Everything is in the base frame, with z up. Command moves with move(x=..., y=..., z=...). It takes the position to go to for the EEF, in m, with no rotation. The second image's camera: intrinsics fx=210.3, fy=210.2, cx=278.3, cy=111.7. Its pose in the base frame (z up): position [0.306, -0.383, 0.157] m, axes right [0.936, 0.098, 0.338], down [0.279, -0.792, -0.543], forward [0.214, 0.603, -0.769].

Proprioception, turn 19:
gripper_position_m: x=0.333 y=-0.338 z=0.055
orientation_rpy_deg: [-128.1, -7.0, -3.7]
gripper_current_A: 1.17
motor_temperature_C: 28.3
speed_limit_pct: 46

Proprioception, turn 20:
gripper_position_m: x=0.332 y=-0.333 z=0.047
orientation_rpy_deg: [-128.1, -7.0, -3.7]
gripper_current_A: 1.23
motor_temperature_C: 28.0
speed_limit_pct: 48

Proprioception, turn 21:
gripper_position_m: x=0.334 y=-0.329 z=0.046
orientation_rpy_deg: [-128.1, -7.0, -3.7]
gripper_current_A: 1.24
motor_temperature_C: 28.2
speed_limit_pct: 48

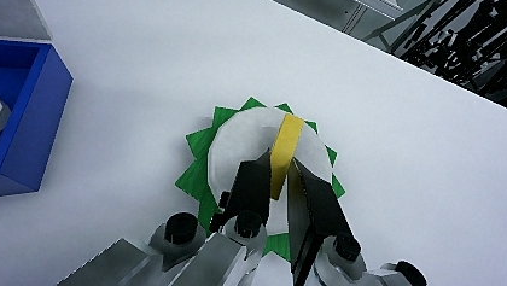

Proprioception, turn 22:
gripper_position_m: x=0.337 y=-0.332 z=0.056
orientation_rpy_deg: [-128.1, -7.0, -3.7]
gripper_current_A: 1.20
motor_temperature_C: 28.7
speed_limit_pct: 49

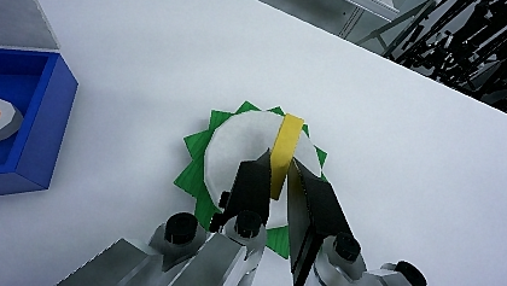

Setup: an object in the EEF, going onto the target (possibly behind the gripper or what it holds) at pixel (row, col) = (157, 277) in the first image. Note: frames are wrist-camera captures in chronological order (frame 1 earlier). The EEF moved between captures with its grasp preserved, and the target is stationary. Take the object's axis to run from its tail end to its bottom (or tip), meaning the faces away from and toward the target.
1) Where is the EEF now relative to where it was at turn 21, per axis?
x=0.003 y=-0.003 z=0.010
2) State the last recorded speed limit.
49%
